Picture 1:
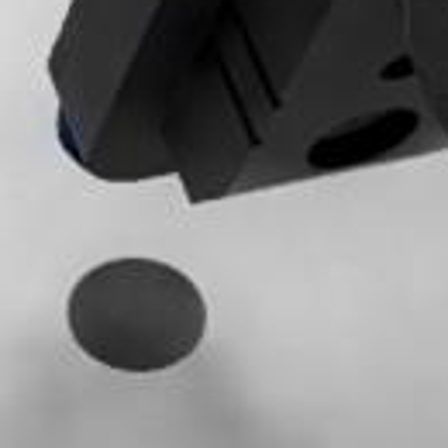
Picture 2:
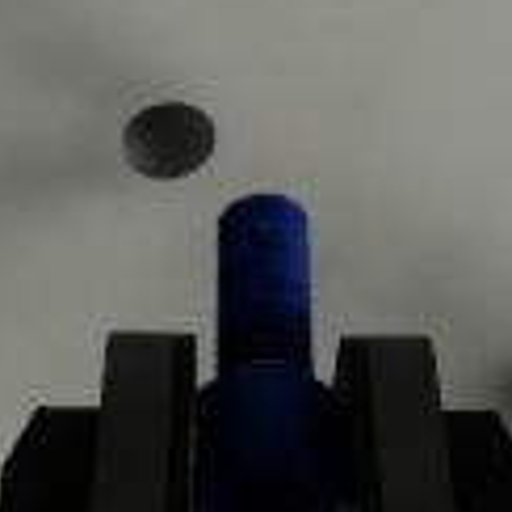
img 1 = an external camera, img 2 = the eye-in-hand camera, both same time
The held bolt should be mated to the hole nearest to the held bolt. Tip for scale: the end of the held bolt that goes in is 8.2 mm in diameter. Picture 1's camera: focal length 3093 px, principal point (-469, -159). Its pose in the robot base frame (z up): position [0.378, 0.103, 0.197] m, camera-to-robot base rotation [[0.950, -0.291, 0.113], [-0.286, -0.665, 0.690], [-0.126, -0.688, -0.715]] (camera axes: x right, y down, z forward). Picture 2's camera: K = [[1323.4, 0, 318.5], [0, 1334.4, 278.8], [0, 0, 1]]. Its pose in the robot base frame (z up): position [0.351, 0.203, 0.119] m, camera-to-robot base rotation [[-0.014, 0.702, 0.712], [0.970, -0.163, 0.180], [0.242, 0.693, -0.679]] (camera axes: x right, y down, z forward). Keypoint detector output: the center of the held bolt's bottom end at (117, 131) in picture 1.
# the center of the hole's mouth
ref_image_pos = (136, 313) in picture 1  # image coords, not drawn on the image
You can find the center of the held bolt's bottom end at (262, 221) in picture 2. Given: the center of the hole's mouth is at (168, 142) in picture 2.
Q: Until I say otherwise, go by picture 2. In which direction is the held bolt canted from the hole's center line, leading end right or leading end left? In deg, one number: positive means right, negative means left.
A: 13
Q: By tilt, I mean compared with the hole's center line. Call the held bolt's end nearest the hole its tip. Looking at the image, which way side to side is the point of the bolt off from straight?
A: Right
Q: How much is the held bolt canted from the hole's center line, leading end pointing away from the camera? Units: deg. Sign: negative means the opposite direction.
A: -4
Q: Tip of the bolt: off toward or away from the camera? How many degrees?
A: Toward, 4°
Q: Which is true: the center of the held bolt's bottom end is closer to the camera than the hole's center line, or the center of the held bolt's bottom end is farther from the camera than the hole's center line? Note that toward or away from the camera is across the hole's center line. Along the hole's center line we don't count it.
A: farther
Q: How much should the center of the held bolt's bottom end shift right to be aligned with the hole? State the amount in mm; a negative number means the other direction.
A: -6.4
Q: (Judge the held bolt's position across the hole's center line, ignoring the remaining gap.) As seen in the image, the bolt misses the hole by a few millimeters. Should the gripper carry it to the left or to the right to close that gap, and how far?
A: To the left, 6.4 mm
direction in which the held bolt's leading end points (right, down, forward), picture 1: [-0.04, 0.56, 0.82]
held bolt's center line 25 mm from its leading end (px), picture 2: (265, 462)
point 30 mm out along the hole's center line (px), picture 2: (230, 379)
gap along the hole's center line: 11.1 mm
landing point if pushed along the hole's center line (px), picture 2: (238, 145)
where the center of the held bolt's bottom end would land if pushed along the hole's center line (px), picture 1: (116, 230)
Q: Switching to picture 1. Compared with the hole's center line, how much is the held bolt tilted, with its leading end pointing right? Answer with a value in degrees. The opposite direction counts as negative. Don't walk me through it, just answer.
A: -11
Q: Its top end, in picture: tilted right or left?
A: right
